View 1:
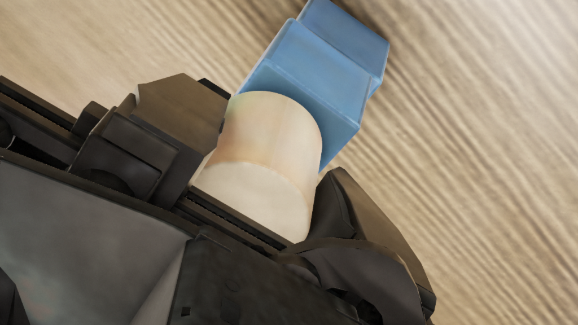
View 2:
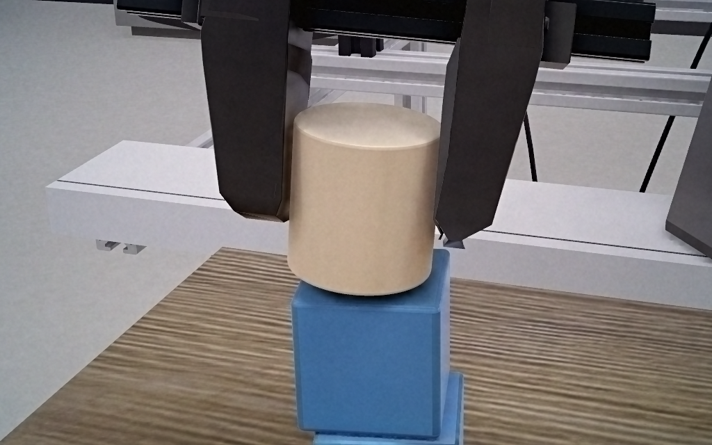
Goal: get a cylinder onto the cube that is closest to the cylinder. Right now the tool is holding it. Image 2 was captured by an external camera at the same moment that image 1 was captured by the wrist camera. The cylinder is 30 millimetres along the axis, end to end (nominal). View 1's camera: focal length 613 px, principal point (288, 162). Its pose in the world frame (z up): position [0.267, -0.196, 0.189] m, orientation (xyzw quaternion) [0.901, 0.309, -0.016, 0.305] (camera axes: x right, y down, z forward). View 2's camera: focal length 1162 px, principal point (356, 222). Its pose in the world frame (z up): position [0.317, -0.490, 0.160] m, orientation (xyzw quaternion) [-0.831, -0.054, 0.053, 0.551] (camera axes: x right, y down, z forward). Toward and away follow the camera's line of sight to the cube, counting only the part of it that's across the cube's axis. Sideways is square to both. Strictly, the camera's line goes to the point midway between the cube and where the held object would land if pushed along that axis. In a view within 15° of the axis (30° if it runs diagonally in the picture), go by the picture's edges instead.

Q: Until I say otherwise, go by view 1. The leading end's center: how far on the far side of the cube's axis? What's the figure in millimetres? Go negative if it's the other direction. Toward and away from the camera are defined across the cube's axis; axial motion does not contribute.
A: +2
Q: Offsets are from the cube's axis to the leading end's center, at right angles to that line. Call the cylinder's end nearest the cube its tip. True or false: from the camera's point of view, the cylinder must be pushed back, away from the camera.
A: False
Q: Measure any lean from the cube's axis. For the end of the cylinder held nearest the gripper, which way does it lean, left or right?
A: right
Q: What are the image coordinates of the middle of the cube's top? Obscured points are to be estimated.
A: (281, 132)
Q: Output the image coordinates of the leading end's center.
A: (265, 140)
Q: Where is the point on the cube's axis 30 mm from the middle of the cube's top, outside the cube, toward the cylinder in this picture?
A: (249, 202)
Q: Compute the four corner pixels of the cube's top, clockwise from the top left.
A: (263, 56), (362, 128), (297, 198), (206, 135)
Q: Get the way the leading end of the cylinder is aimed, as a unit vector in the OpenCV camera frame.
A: [0.13, -0.57, 0.81]
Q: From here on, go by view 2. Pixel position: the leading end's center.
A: (359, 265)
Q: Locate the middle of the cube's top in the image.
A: (373, 273)
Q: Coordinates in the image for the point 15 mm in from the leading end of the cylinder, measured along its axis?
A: (364, 195)
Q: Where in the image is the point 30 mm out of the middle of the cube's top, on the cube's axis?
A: (369, 132)
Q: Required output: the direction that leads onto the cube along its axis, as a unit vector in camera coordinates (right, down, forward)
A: [0.03, 0.92, 0.39]
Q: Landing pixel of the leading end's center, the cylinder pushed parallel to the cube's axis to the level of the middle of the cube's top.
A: (359, 279)
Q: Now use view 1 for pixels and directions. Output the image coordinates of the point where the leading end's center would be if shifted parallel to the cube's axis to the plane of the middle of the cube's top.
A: (268, 134)
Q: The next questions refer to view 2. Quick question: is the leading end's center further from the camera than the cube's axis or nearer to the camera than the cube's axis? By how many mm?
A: 3 mm nearer
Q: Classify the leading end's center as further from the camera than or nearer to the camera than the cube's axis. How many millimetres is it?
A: 3 mm nearer
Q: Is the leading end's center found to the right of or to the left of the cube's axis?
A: Left
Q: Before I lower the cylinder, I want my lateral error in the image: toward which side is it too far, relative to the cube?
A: The left.
